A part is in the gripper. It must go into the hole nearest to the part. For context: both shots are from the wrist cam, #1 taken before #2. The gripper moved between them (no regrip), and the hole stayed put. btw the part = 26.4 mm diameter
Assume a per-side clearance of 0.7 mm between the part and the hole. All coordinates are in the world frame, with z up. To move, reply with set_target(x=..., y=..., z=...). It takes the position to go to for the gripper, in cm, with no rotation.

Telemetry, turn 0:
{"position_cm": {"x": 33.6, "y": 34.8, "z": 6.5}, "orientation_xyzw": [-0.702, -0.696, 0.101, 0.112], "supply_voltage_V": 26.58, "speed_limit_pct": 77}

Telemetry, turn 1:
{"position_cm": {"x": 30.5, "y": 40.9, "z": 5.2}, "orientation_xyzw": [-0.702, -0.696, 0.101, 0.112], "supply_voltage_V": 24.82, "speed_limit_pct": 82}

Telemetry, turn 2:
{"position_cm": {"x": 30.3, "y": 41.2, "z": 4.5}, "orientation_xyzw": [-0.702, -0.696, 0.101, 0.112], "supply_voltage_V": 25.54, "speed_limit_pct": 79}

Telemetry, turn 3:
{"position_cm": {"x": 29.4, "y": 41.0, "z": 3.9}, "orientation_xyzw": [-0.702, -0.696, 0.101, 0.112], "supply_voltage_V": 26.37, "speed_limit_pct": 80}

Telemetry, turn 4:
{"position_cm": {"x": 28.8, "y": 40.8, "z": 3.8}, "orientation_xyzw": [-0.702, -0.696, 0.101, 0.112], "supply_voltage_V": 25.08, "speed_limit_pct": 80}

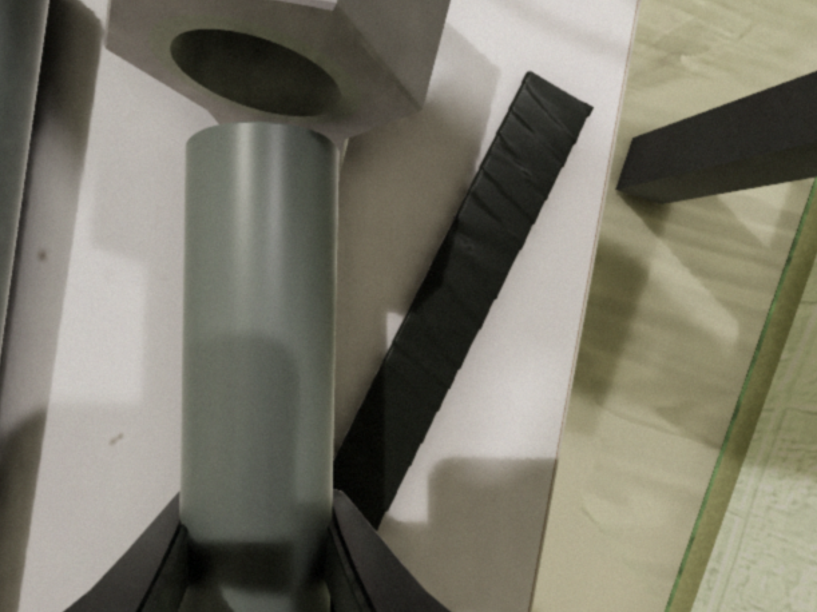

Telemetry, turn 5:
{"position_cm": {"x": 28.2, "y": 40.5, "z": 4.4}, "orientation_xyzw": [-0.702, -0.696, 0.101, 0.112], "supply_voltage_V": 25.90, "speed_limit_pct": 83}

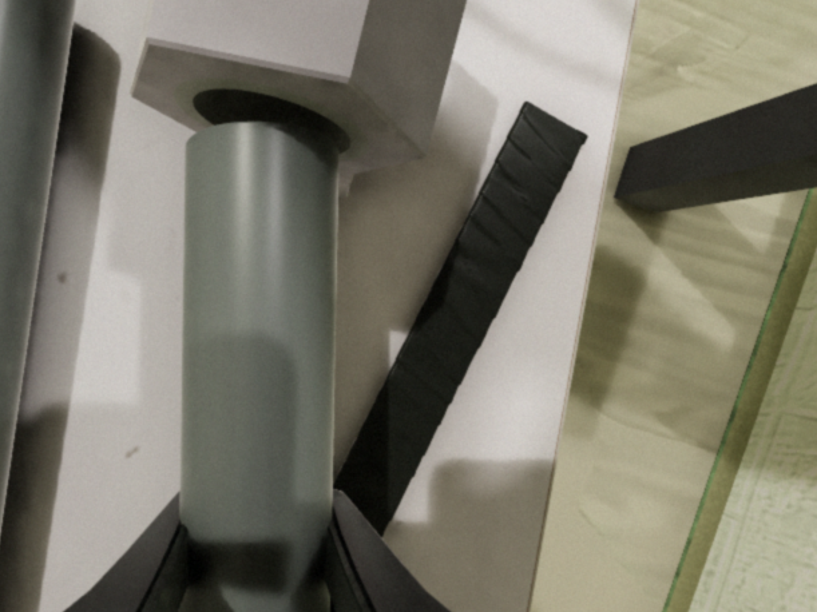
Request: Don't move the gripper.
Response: set_target(x=28.2, y=40.5, z=4.4)
